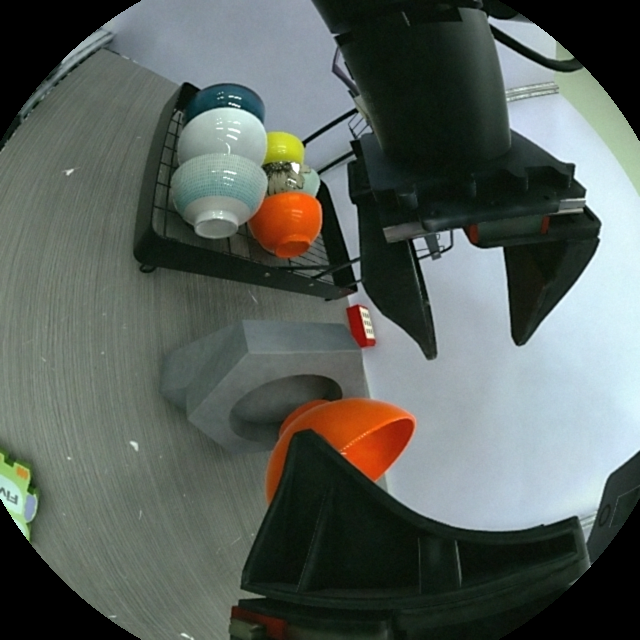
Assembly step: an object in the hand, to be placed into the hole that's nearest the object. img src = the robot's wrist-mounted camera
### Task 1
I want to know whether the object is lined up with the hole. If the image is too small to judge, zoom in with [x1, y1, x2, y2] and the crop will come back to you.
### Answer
[210, 290, 440, 520]
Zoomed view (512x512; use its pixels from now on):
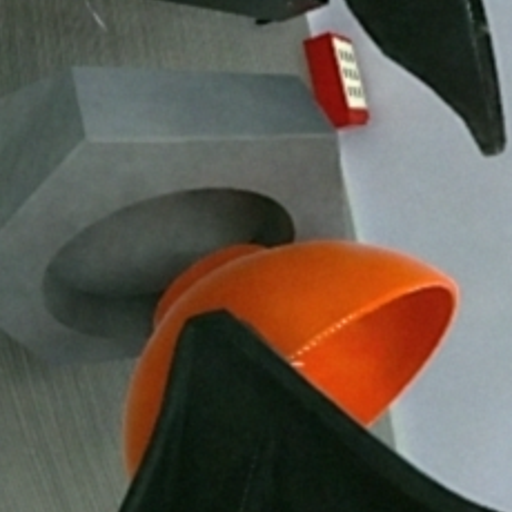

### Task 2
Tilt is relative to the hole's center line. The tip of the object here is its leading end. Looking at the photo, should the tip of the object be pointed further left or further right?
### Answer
It should be pointed further right.

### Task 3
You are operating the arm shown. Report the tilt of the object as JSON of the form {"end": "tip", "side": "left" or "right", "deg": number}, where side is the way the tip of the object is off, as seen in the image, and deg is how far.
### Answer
{"end": "tip", "side": "left", "deg": 13}

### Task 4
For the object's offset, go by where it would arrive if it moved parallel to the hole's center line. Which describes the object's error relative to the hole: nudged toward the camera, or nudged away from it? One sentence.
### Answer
It's nudged away from the camera.

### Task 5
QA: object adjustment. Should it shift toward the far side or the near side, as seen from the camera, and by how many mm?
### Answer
Near side, 12 mm

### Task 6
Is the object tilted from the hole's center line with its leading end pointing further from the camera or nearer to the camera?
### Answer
further

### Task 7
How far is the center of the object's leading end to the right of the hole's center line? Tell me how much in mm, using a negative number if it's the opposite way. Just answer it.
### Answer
11

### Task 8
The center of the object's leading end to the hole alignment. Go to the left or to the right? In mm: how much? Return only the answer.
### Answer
left, 11 mm

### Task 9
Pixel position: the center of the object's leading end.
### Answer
[216, 296]

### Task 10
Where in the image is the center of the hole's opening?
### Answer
[173, 276]

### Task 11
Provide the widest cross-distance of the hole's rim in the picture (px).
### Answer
262 px

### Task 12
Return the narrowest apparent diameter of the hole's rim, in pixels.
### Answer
136 px

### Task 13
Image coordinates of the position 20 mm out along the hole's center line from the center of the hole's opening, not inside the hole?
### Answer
[191, 327]

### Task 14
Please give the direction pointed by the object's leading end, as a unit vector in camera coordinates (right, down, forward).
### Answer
[-0.54, -0.44, 0.72]

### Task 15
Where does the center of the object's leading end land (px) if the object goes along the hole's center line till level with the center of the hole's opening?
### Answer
[210, 281]
